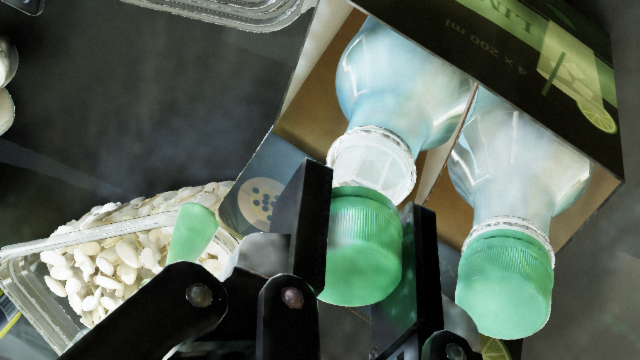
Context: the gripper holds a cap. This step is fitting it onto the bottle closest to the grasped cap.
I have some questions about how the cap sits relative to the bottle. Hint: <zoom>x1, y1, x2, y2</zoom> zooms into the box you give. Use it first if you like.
<zoom>270, 110, 450, 290</zoom>
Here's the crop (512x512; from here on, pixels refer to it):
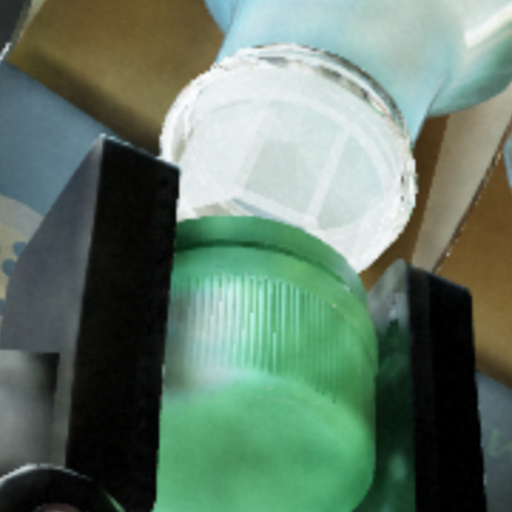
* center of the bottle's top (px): (241, 277)
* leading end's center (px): (231, 310)
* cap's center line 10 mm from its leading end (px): (228, 394)
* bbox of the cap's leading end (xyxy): [95, 212, 369, 398]
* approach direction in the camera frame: [0.29, -0.57, 0.77]
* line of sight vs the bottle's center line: 40.6°
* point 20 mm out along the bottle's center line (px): (182, 417)
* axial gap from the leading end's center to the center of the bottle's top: 5.5 mm
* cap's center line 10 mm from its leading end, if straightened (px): (202, 381)
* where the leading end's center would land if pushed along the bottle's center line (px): (246, 274)
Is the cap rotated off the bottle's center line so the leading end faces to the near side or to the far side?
near side
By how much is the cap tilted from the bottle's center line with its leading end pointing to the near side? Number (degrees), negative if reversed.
3.9
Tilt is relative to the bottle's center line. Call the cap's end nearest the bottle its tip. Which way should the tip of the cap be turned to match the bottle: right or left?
Right
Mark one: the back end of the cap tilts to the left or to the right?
right
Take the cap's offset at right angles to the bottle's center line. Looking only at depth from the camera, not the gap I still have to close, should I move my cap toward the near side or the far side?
Toward the far side.
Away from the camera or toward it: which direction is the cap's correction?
Away from the camera.
